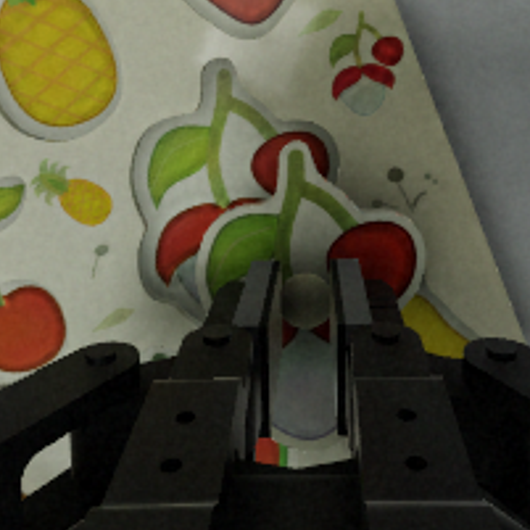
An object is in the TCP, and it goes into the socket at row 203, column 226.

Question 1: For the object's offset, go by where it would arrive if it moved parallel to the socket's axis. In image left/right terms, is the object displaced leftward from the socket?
No

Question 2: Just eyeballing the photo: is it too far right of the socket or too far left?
It's too far right.

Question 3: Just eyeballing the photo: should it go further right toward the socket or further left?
It should go further left.

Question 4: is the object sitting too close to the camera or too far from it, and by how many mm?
too far from the camera, 12 mm

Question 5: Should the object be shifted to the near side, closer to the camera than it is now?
Yes

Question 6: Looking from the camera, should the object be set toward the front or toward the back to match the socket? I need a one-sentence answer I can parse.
It should be set toward the front.
